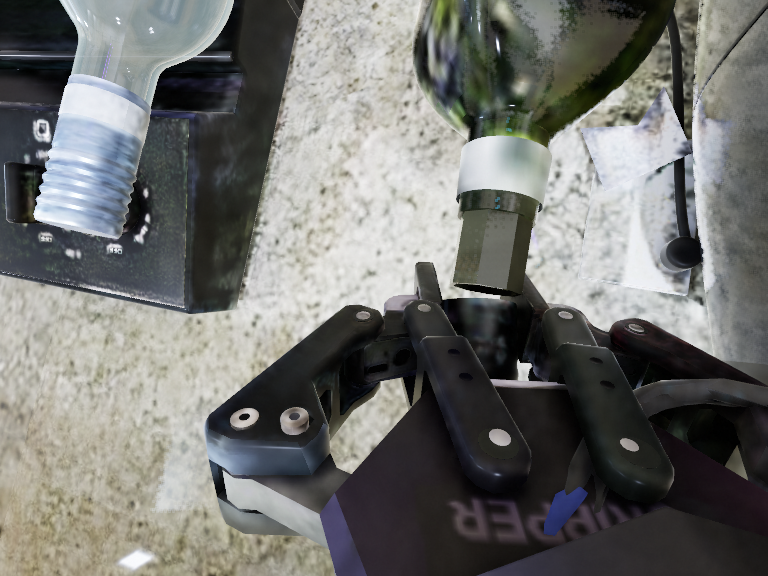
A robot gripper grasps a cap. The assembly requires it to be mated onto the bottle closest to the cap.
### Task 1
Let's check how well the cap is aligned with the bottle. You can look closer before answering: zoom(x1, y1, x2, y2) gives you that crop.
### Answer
zoom(400, 260, 540, 400)
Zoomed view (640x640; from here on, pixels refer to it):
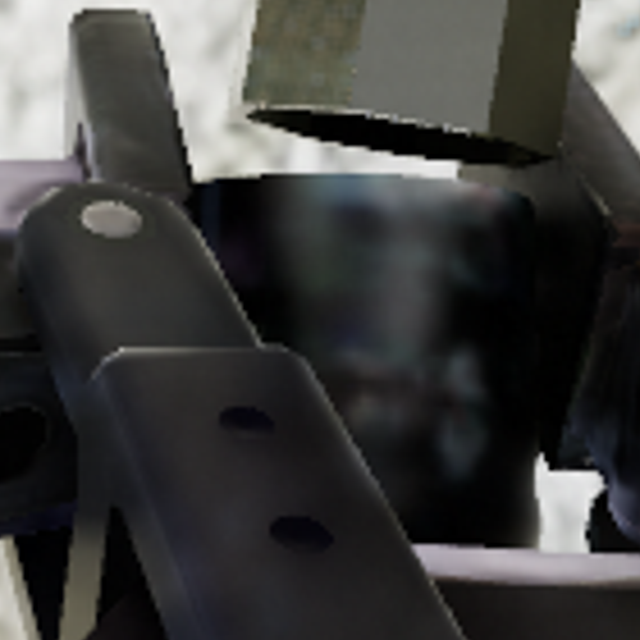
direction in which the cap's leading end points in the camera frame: [0.04, -0.98, 0.20]
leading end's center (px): (337, 206)
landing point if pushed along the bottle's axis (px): (348, 142)
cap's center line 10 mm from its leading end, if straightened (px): (317, 327)
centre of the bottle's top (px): (385, 136)

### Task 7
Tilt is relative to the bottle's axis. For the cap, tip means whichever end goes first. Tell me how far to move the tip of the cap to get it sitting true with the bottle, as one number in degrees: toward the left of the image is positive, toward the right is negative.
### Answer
-9°

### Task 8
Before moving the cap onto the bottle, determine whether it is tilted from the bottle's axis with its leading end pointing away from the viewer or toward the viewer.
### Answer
away
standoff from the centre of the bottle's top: 5.4 mm

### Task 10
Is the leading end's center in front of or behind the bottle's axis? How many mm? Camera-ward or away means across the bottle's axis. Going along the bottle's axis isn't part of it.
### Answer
Unclear from this view: somewhere between 3.0 mm behind and 16.0 mm behind. I'd look again from closer, or from another side.
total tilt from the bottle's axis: 11 degrees
